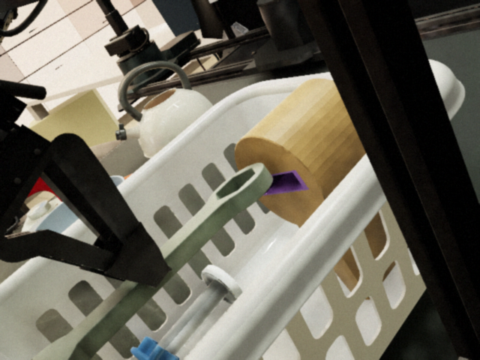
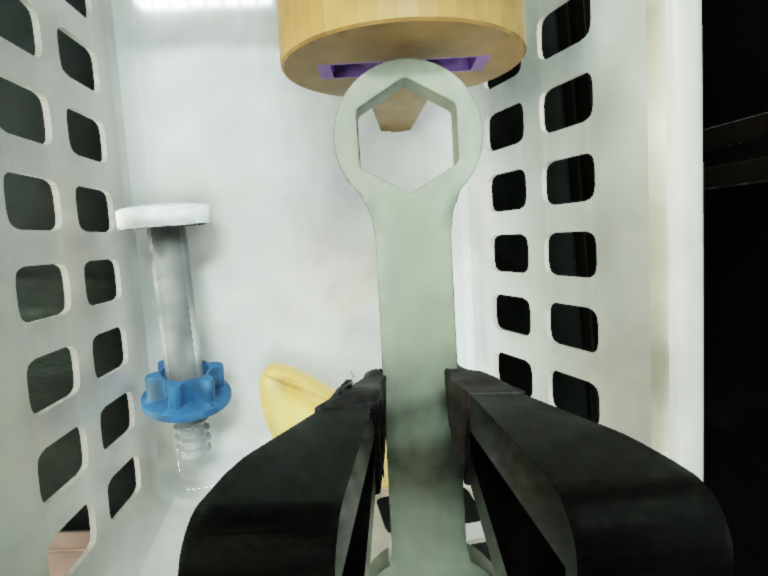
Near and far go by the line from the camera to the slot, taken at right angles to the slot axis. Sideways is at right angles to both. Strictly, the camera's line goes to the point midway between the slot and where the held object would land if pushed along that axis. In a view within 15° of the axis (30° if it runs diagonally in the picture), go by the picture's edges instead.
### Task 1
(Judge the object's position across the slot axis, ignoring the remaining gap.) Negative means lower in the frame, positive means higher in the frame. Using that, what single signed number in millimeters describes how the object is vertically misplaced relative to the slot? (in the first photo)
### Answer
+12 mm

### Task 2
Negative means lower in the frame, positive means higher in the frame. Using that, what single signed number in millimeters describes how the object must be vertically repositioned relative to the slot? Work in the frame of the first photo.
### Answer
-12 mm

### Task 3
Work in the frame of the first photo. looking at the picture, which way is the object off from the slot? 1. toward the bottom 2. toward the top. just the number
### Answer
2
